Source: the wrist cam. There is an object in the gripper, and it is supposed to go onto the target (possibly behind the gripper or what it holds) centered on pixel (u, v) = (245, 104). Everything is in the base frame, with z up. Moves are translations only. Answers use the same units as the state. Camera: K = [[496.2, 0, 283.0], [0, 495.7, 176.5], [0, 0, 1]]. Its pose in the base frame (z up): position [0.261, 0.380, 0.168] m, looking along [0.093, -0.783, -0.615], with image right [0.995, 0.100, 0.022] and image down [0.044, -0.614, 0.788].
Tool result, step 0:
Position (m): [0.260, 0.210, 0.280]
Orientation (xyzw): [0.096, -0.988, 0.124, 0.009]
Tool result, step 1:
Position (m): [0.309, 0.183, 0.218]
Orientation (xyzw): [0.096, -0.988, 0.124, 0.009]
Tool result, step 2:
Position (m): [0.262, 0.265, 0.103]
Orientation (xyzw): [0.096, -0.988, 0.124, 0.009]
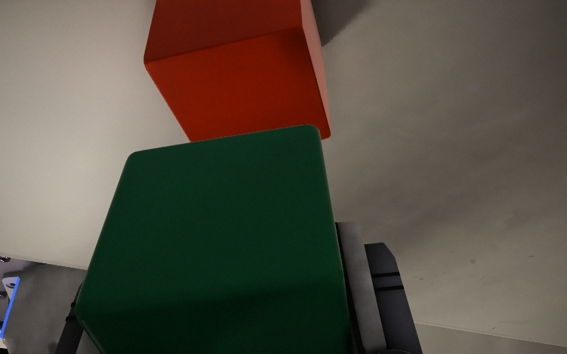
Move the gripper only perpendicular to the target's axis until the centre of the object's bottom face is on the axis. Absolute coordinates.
[0.262, 0.269, 0.103]
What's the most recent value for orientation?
[0.096, -0.988, 0.124, 0.009]
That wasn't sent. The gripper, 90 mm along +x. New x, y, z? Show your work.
Now at [0.262, 0.265, 0.103]
Move by [0.090, 0.000, 0.000]
x: 0.262 + 0.090 = 0.352
y: 0.265 + 0.000 = 0.265
z: 0.103 + 0.000 = 0.103
So: [0.352, 0.265, 0.103]
